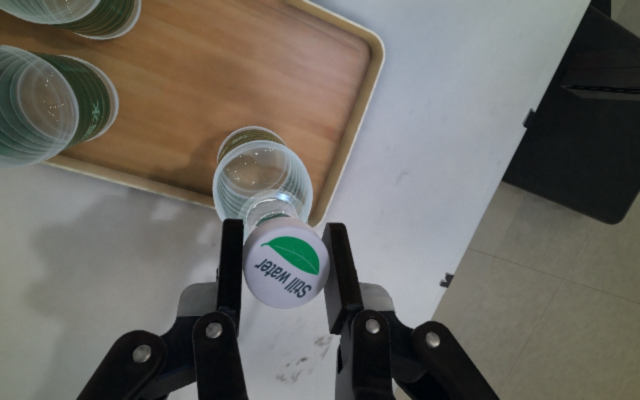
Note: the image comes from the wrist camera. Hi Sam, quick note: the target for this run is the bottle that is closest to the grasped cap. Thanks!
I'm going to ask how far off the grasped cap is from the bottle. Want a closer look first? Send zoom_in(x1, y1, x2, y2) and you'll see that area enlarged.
zoom_in(210, 190, 370, 350)
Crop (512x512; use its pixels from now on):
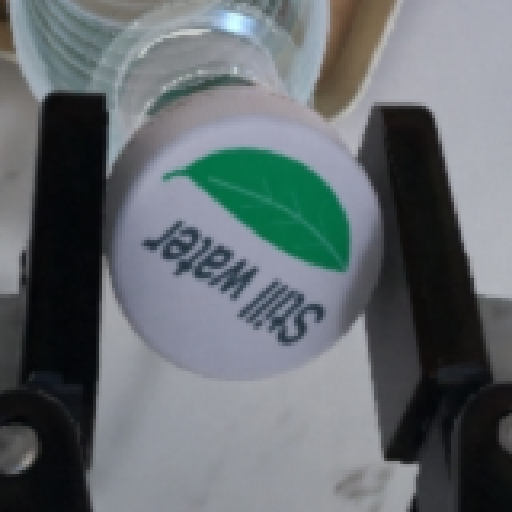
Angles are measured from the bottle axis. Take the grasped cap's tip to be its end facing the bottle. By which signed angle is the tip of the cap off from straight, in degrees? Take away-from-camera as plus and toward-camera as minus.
+9°
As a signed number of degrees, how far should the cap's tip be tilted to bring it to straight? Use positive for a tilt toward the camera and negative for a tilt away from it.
+9°
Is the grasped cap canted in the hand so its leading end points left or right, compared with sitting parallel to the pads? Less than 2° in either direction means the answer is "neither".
neither
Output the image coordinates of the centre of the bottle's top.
[214, 147]
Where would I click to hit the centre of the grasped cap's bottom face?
[234, 213]
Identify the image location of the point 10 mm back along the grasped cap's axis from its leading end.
[244, 237]
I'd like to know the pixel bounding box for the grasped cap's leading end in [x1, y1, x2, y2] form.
[101, 86, 360, 338]
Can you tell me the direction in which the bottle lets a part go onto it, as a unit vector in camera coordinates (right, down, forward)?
[-0.22, -0.29, 0.93]
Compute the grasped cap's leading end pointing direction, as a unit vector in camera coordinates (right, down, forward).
[-0.22, -0.13, 0.97]
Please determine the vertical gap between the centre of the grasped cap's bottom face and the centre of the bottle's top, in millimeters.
21.8
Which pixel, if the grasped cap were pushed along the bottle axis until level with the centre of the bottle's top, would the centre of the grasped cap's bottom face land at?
[213, 147]
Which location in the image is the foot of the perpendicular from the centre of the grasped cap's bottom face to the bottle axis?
[234, 213]
